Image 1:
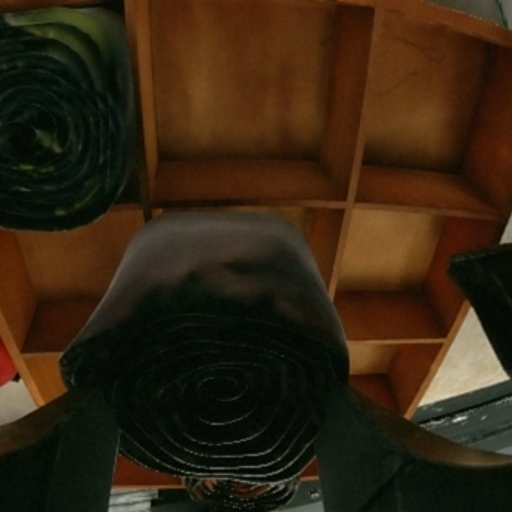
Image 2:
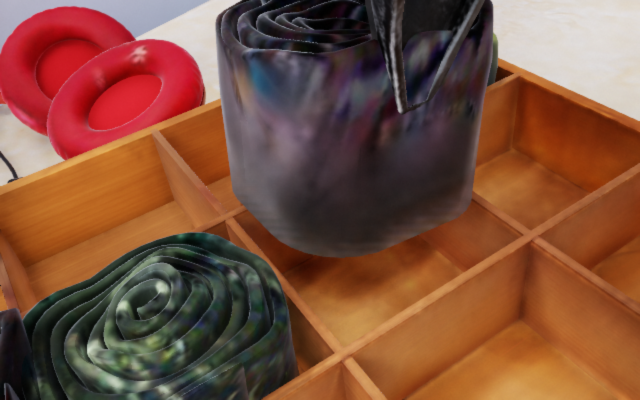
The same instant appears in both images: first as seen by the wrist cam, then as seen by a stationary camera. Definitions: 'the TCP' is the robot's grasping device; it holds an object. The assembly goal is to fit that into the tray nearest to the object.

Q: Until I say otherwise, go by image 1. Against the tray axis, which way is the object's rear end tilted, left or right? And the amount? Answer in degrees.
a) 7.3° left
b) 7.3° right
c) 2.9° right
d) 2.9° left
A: d
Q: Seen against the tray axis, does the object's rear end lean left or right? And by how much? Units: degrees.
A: left, 2.9°
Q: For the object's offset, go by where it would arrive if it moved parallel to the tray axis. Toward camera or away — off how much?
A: 2.7 mm toward the camera.
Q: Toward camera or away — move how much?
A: 2.7 mm away from the camera.
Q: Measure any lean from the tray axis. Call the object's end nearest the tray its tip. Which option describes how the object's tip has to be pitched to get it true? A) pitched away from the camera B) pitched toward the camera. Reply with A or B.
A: B
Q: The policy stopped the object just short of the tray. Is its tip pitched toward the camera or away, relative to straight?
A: Its tip is pitched away from the camera.
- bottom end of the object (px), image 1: (217,296)
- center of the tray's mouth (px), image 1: (247,283)
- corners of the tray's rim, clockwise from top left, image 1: (150,209), (345,207), (317,342), (167,348)
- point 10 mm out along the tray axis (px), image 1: (249,297)
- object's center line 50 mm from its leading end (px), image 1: (215,373)
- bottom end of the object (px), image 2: (349,186)
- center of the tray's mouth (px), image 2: (370,224)
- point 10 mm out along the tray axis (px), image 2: (369,205)
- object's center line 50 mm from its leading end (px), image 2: (348,63)
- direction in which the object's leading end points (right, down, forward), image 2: [0.03, 0.84, 0.54]
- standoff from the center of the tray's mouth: 9.9 mm
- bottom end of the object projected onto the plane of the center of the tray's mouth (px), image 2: (351,205)
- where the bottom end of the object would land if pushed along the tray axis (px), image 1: (216,283)
